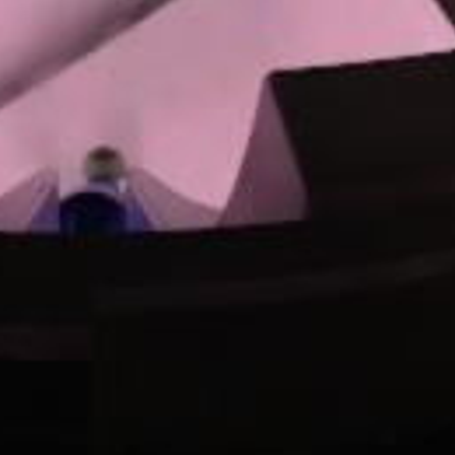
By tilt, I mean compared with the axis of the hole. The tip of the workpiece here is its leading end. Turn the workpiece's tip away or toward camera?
toward

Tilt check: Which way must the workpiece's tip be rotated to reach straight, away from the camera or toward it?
The tip must be rotated 15° toward the camera.

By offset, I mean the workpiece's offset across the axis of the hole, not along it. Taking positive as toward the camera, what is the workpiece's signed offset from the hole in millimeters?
-2.4 mm

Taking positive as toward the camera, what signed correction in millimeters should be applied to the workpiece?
+2.4 mm

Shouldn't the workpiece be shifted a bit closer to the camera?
Yes

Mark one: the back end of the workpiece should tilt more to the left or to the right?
right

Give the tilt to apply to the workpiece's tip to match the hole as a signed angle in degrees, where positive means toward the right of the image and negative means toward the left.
-4°
